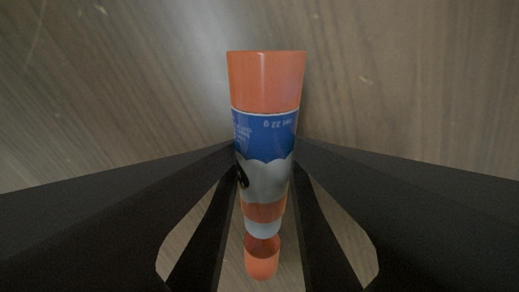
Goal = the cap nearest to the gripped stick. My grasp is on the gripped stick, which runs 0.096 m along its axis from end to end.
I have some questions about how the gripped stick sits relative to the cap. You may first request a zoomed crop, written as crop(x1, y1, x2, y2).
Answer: crop(110, 12, 390, 292)
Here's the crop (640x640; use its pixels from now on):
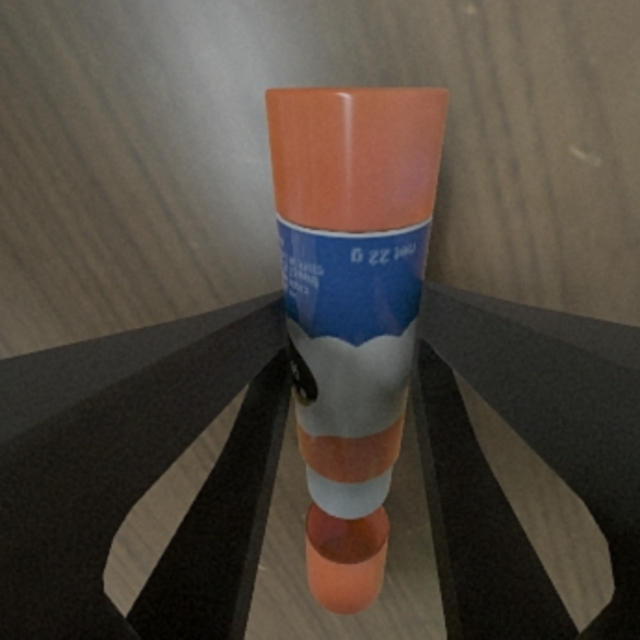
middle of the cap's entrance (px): (346, 520)
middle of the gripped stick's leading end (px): (348, 475)
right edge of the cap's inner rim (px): (386, 523)
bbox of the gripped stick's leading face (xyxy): [307, 440, 390, 519]
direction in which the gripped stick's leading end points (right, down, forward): [0.00, 0.85, 0.53]
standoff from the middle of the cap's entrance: 0.0229 m
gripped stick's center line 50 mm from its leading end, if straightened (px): (353, 318)
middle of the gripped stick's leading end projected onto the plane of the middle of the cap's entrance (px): (346, 531)
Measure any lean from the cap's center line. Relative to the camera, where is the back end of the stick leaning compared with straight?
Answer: Toward the camera
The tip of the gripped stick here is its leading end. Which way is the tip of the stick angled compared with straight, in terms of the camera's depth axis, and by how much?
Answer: Away from the camera, 11°
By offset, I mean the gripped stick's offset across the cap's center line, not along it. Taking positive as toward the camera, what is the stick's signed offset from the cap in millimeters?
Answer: +3.4 mm
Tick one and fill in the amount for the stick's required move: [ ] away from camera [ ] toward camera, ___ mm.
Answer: Away from camera, 3.4 mm
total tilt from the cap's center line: 11 degrees
